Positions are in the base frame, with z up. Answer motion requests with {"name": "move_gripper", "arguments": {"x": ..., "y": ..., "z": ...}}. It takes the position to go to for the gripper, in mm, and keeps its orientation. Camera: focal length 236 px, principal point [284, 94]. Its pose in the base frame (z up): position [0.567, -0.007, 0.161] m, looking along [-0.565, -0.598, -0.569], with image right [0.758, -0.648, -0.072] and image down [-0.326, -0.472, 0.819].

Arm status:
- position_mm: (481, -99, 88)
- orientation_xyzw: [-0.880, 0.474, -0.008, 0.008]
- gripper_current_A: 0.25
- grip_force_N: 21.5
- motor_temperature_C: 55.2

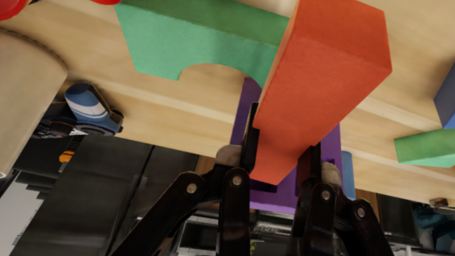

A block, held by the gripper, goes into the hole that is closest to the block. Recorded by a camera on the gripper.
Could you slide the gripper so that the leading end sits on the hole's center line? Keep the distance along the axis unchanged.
{"name": "move_gripper", "arguments": {"x": 481, "y": -99, "z": 91}}
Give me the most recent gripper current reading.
0.25 A
